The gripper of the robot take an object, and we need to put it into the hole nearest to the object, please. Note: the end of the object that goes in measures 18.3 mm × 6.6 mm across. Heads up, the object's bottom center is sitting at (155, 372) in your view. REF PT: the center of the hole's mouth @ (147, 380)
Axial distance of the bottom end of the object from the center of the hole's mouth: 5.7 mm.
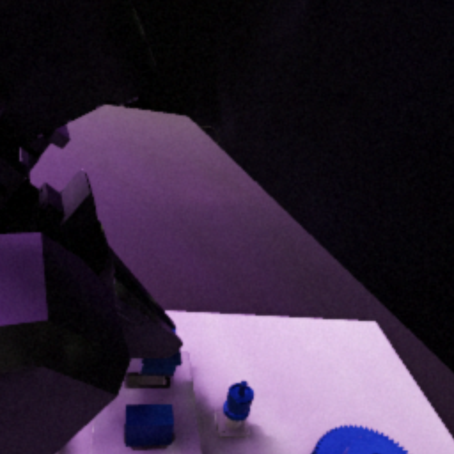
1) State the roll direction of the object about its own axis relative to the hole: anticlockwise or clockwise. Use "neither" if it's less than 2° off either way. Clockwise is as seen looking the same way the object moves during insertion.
anticlockwise
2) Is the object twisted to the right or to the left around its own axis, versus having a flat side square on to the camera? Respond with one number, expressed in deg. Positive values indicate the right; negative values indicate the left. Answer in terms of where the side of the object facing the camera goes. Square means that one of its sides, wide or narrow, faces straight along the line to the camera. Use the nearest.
22
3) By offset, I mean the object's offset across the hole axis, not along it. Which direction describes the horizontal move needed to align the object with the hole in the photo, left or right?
Left
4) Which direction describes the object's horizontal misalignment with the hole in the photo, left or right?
Right
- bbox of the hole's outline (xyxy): [128, 375, 165, 385]
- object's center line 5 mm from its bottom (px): (158, 365)
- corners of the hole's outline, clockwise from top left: (128, 375), (165, 375), (165, 385), (128, 385)
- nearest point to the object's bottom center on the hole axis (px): (147, 372)
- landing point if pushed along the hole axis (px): (155, 379)
